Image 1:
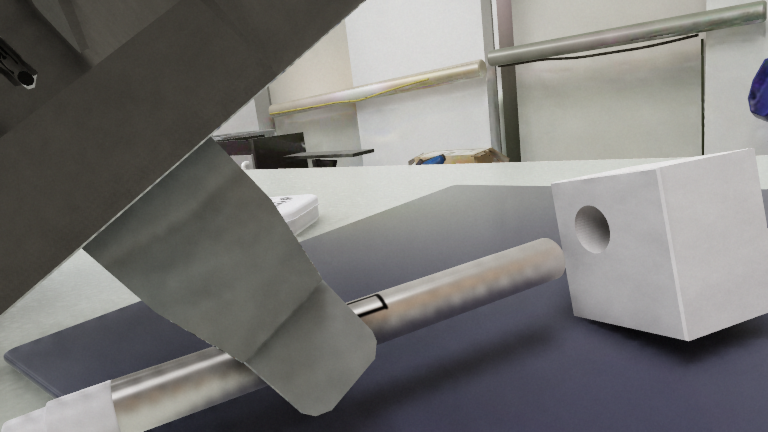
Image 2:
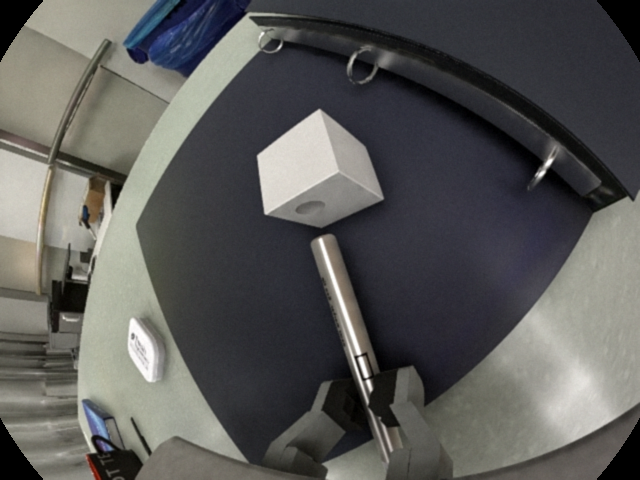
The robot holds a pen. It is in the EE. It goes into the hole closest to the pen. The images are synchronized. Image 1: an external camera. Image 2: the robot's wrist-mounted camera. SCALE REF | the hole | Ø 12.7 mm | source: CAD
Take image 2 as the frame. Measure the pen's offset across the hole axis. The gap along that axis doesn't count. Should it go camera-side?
Yes.
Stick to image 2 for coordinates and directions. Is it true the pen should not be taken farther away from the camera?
Yes
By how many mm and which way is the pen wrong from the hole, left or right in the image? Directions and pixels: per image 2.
2.0 mm right
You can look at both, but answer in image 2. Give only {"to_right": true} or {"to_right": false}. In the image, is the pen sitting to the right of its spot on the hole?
{"to_right": true}
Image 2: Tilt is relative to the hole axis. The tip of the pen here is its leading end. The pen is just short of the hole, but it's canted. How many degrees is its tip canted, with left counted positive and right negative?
+5°
